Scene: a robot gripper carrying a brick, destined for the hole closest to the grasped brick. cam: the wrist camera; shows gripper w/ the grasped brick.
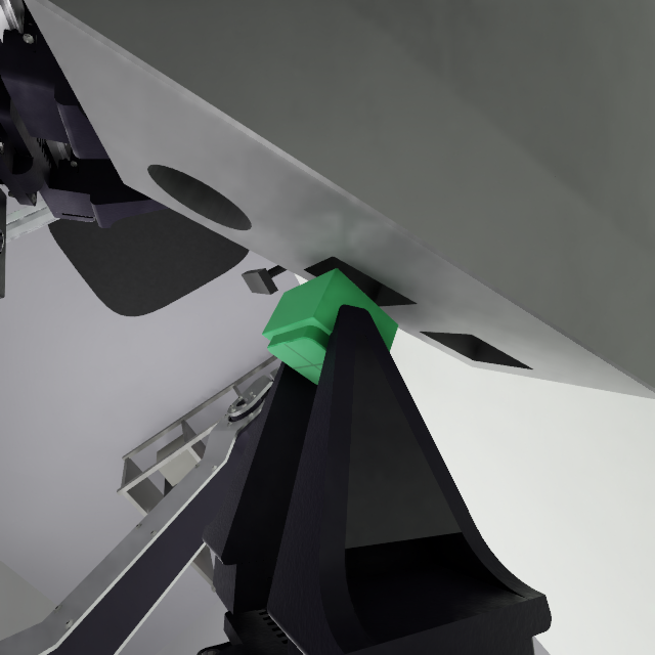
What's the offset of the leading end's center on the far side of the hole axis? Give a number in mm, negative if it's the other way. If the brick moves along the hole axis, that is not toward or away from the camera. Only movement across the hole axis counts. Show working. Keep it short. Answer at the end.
Leading end at (339, 308), hole at (356, 285)
Gap along the axis ≈ 10.4 mm
Pushed straight in, it lands at (350, 282)
Its miss has a component of 0.5 px towards the camera
Scale that way ≈ 0.7 px/mm
Offset = 0.5 / 0.7 = 0.7 mm
Final answer: -0.7

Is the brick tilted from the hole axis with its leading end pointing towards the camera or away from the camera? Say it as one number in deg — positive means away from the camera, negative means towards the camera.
21

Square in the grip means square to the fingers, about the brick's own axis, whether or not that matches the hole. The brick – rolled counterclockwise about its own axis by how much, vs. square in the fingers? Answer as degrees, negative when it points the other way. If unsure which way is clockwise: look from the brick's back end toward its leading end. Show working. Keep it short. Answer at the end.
Across its leading end, its midline runs from (307, 281) to (367, 332)
Square in the fingers, that would run from (303, 283) to (372, 331)
So it's rolled about 10° clockwise
Final answer: -10

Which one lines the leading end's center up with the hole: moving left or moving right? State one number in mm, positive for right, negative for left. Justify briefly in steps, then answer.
Leading end at (339, 308), hole at (356, 285)
Gap along the axis ≈ 10.4 mm
Pushed straight in, it lands at (350, 282)
Its miss has a component of 6.2 px left
Scale that way ≈ 2.74 px/mm
Offset = 6.2 / 2.74 = 2.3 mm
Final answer: 2.3

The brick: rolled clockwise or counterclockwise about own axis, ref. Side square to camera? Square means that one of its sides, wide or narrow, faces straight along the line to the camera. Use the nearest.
clockwise

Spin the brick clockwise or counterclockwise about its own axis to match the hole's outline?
counterclockwise

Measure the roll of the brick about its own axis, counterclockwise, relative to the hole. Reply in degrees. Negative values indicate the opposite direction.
-11
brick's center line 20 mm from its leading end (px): (318, 355)
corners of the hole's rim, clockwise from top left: (303, 269), (333, 255), (418, 304), (372, 306)
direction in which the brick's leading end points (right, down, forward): [0.36, -0.81, 0.47]
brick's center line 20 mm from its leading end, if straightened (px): (316, 359)
